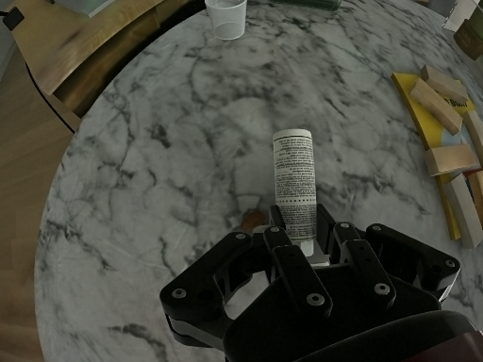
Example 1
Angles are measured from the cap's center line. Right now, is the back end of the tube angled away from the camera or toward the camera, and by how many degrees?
Toward the camera, 13 degrees

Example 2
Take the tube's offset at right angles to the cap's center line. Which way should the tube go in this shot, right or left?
It should go right.

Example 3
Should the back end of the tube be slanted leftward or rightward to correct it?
It should be slanted leftward.

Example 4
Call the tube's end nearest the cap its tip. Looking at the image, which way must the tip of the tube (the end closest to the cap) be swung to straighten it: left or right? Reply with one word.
right

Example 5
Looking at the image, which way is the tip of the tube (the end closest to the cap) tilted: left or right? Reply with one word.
left
